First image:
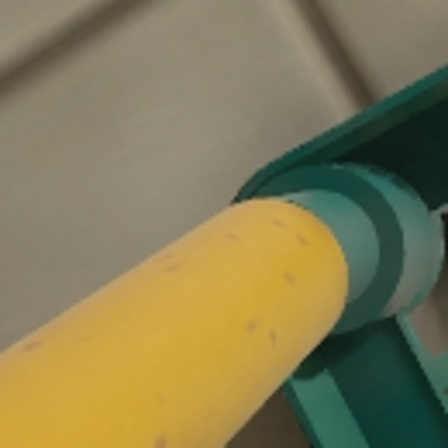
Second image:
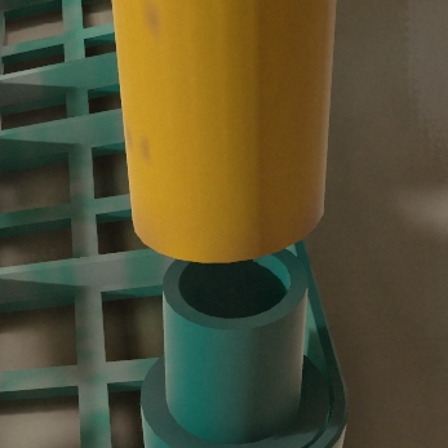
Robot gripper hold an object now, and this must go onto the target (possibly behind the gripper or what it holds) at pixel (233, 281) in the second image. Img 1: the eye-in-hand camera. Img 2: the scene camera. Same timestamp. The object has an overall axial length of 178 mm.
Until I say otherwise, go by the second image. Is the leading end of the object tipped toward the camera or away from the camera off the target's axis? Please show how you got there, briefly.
If it were straight, the object would be seen about 49° from end-on
It's seen about 56° from end-on
Its rear end leans 56 - 49 = 7° away from the camera, so its leading end points toward the camera
Answer: toward

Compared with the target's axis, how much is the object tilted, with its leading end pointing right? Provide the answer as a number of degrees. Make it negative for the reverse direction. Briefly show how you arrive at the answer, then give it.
Leading end at (224,210)
20 mm back along its center line: (221,43)
If it were straight, that would be at (225,56)
The difference has a component of 4.5 px left
At about 11.28 px/mm, that's 4.5 / 11.28 = 0.4 mm
Its rear end leans asin(0.4 / 20) = 1° that way, so its leading end points right
Answer: 1

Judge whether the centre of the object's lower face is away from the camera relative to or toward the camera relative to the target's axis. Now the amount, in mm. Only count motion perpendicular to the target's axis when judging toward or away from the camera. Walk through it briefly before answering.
The second image: leading end at (224,210), target at (233,281)
The first image: leading end at (266,278), target at (273,260)
Let g be the gap along the axis, d the offset away from the second image's camera, and s the offset to the right in the second image
s ≈ -1.0 mm
In the second image it looks 8.1 mm out along the axis: 0.7 g + 0.71 d = 8.1
In the first image it looks 1.9 mm across the axis (down is positive): 0.99 d + 0.14 s = 1.9
Solving: g = 9.5 mm, d = 2.1 mm
Answer: away, 2.1 mm
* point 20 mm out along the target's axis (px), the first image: (227,270)
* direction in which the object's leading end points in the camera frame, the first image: [0.40, -0.15, 0.91]
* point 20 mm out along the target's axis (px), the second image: (235,145)
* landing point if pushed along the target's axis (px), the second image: (224,269)
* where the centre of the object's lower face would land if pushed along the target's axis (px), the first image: (287,273)
